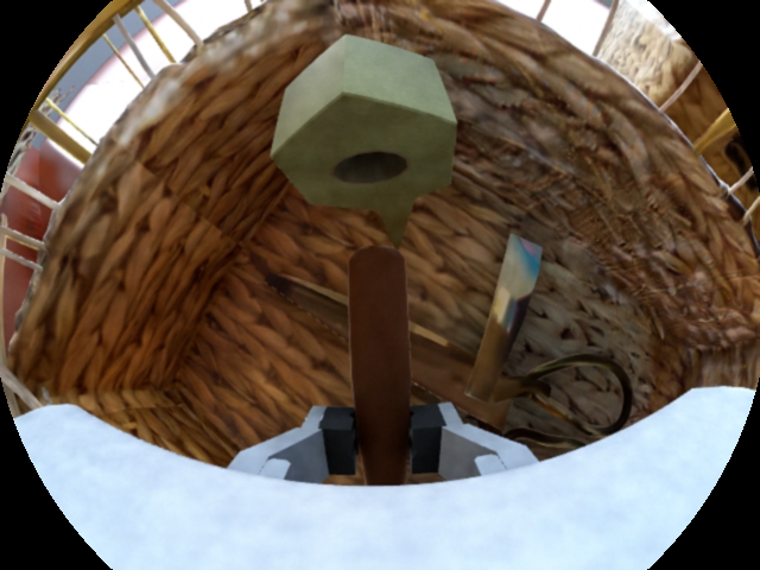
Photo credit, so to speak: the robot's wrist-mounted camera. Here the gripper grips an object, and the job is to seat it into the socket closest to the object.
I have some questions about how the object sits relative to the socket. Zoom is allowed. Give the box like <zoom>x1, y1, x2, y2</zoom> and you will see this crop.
<zoom>190, 100, 570, 480</zoom>
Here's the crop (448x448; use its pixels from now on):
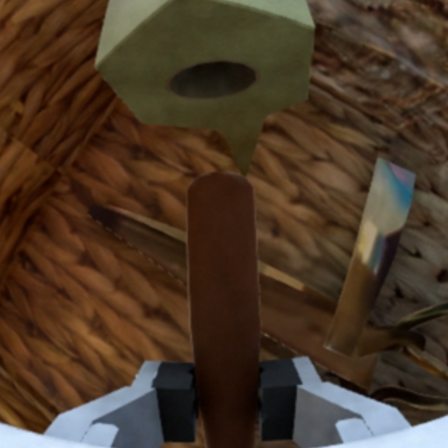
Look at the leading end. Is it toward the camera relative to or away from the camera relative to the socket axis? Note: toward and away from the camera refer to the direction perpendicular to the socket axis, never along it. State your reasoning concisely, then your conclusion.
Leading end at (218, 173), socket at (211, 81)
Gap along the axis ≈ 24.7 mm
Pushed straight in, it lands at (213, 90)
Its miss has a component of 9.4 px away from the camera
Scale that way ≈ 2.18 px/mm
Offset = 9.4 / 2.18 = 4.3 mm
Answer: away
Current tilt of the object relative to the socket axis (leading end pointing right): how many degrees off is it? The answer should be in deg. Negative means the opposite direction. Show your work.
Leading end at (218, 173)
50 mm back along its center line: (225, 365)
If it were straight, that would be at (232, 385)
The difference has a component of 6.0 px left
At about 4.05 px/mm, that's 6.0 / 4.05 = 1.5 mm
Its tail end leans asin(1.5 / 50) = 2° that way, so its leading end points right
Answer: +2
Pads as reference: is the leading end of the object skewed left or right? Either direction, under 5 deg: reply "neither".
neither
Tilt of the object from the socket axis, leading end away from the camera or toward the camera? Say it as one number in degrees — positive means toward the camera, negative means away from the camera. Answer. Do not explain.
+15
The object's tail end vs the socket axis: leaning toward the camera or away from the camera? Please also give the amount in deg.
15 deg away
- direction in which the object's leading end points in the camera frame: [-0.03, -1.00, -0.04]
